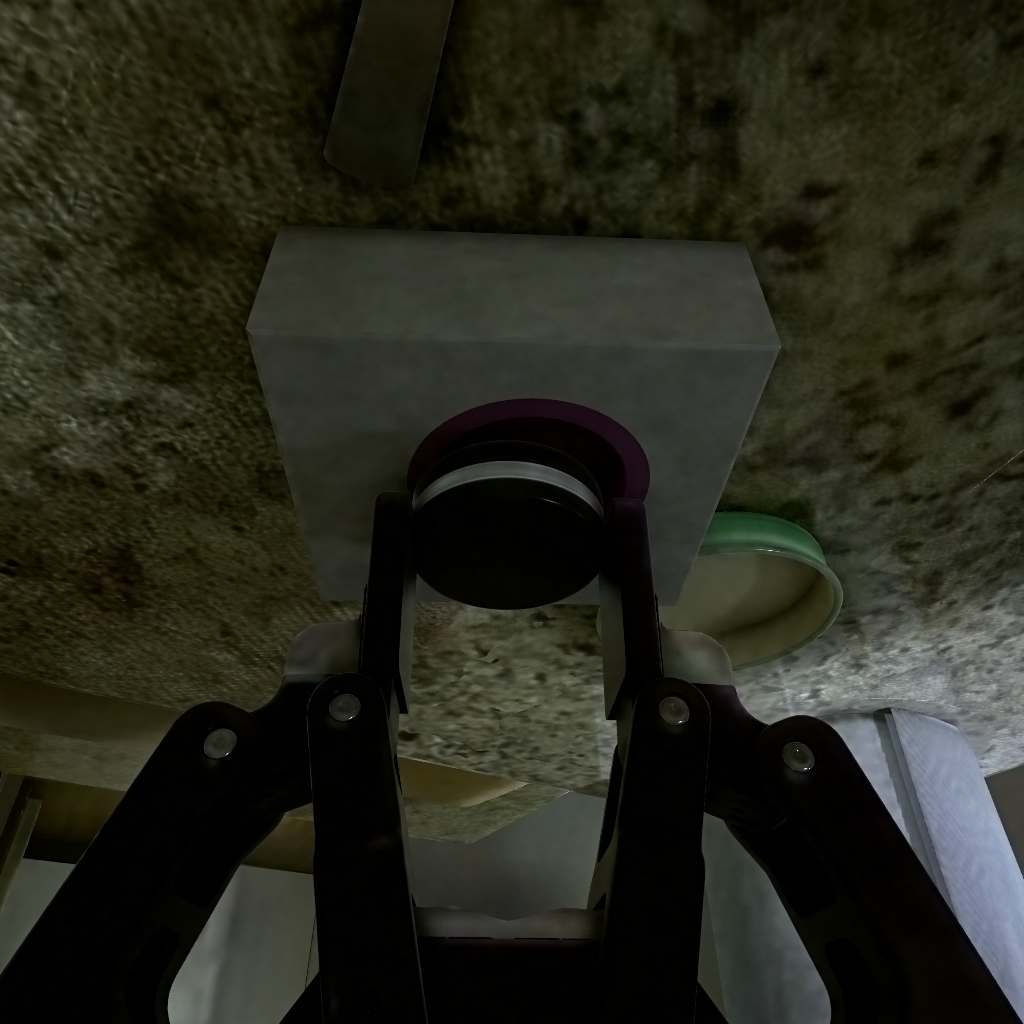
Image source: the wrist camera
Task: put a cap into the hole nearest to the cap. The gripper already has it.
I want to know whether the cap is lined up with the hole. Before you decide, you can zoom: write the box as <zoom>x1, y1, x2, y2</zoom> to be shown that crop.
<zoom>310, 260, 730, 680</zoom>
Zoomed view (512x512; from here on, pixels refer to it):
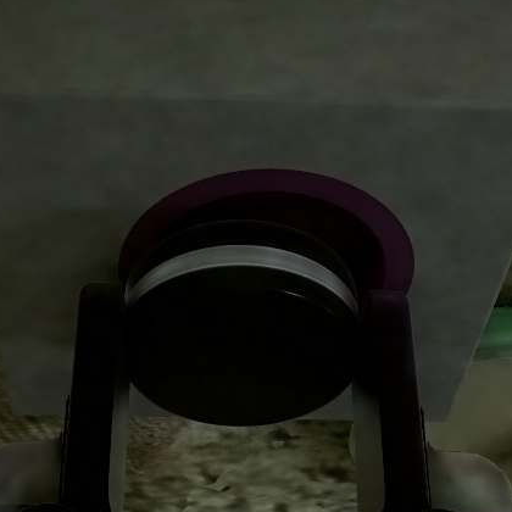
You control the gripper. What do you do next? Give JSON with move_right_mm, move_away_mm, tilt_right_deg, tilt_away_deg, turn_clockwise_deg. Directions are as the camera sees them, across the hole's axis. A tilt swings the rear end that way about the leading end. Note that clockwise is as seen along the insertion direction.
{"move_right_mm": 4.5, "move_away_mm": -2.6, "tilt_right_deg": 1, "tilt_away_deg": 1, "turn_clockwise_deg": 0}
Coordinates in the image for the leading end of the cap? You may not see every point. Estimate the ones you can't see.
(241, 298)
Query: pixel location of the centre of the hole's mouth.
(266, 277)
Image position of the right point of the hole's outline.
(385, 275)
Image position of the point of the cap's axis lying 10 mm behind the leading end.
(240, 344)
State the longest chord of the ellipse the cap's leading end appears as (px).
230 px
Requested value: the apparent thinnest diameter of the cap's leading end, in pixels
148 px
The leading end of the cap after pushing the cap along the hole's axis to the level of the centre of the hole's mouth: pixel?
(240, 288)
